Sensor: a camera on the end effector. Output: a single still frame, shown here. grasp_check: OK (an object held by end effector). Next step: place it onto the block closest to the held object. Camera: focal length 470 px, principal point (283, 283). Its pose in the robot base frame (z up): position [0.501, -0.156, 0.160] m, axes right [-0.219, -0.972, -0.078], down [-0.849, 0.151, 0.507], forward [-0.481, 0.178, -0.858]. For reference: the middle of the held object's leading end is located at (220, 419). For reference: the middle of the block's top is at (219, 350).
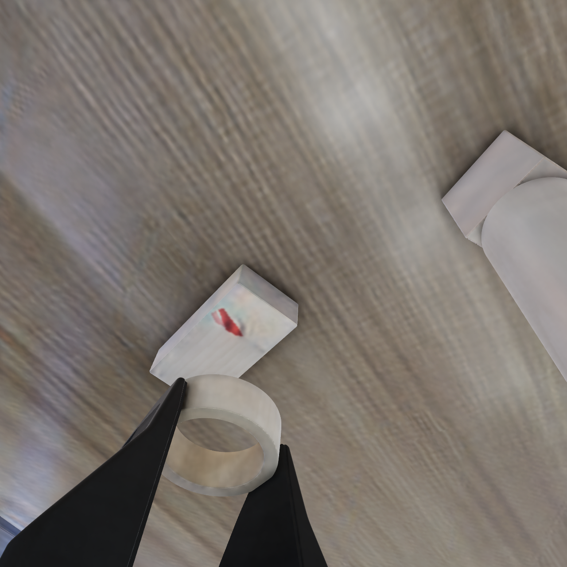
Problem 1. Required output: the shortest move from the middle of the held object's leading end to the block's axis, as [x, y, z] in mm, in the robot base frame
[6.4, 4.9, 0.0]

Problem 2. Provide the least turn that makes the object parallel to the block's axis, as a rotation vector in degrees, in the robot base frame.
[-1, 0, 0]

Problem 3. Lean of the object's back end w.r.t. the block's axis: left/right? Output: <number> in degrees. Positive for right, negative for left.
1.0

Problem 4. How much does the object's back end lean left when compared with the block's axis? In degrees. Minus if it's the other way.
-1.0

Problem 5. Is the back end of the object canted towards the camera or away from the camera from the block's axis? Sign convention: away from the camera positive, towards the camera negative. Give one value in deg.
-0.4

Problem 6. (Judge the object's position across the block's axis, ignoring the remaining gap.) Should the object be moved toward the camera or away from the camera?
toward the camera

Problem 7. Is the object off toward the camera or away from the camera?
away from the camera

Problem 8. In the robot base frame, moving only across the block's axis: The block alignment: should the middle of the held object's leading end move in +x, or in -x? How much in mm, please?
6.4 mm +x

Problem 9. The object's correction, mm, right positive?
-7.4 mm

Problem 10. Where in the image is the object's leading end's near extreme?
(234, 375)

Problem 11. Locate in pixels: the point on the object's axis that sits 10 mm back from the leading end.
(215, 442)

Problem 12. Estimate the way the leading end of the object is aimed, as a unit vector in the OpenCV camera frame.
[0.06, -0.51, 0.86]

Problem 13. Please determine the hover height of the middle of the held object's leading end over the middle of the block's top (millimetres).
30.7

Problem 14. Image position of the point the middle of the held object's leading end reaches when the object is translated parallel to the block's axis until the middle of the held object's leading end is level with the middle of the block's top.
(235, 361)

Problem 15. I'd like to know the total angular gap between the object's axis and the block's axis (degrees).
1.1
